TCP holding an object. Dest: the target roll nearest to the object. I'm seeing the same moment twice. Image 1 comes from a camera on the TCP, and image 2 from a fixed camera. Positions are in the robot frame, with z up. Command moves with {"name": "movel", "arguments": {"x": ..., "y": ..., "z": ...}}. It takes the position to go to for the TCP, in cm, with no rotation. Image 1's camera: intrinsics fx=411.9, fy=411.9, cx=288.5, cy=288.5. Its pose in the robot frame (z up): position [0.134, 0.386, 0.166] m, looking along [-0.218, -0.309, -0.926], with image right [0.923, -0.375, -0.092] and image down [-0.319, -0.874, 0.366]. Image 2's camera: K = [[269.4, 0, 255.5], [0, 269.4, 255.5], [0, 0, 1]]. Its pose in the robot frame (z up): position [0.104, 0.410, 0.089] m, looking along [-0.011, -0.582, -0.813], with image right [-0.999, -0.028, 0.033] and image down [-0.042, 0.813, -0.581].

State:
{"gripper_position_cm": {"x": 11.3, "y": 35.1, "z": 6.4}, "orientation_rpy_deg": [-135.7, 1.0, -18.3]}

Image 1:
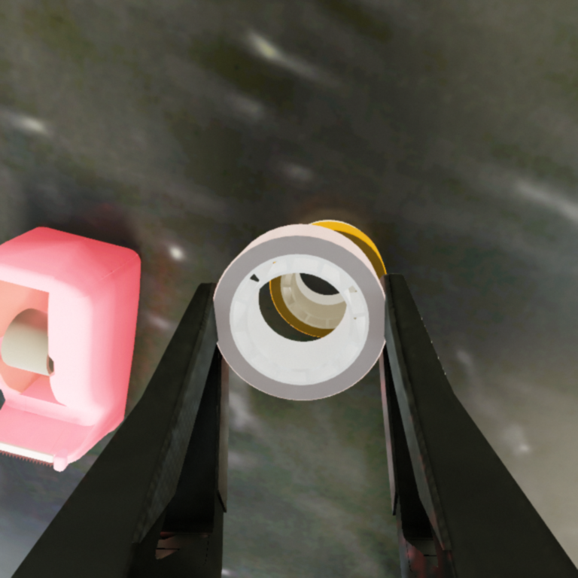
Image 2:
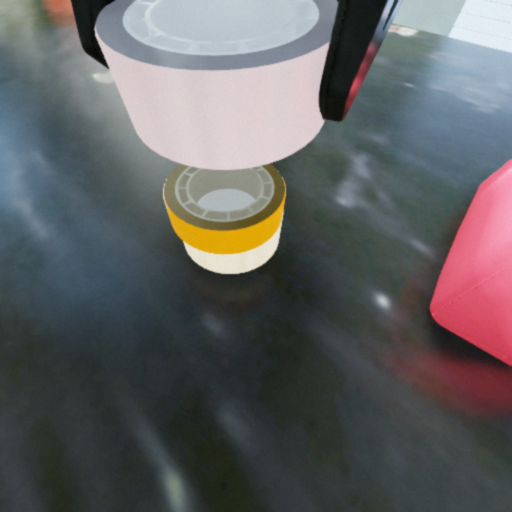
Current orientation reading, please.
[-135.7, 1.0, -18.3]
